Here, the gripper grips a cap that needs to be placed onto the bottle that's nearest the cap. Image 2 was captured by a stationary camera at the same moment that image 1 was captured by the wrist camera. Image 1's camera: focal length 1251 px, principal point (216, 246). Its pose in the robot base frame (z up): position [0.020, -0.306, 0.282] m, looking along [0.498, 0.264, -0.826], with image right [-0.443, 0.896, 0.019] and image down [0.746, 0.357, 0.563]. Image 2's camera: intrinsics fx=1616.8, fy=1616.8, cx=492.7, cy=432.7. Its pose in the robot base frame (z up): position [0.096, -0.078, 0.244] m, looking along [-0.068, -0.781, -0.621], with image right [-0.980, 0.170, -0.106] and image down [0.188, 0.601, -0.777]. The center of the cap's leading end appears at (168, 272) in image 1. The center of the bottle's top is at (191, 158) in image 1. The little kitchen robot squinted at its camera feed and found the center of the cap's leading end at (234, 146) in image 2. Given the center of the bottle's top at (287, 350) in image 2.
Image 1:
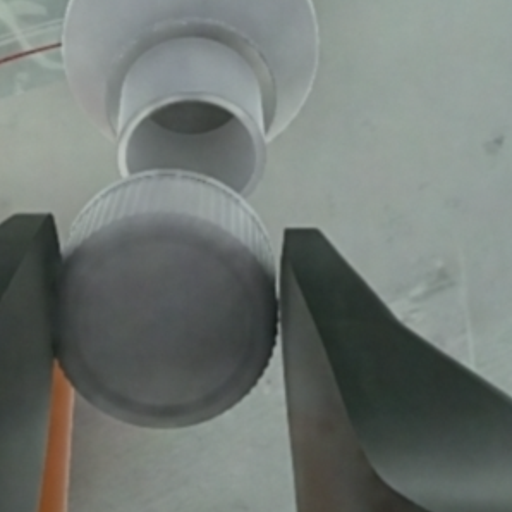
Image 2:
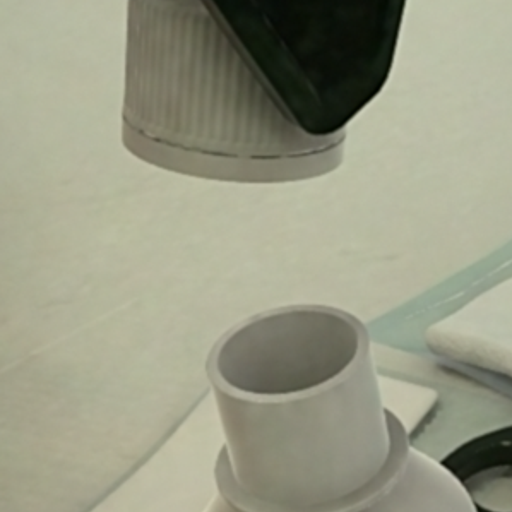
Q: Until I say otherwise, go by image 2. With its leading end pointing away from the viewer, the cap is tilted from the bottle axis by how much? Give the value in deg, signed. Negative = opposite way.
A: -8
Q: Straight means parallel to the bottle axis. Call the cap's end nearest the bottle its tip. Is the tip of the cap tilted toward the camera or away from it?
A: toward
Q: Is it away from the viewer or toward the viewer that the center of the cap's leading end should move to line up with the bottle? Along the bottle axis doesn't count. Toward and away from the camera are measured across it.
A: toward
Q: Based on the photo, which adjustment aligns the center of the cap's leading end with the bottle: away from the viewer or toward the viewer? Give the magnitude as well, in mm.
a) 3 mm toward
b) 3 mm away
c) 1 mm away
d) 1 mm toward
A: a
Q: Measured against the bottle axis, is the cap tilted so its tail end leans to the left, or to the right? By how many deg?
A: right, 16°
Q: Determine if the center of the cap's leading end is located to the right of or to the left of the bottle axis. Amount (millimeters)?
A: left, 1 mm
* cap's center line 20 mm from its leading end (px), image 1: (162, 325)
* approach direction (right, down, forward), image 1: [-0.02, -0.56, 0.83]
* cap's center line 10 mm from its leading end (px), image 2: (238, 69)
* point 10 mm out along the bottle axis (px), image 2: (273, 290)
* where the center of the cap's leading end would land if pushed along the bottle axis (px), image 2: (279, 340)
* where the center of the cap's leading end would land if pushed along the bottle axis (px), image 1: (171, 156)
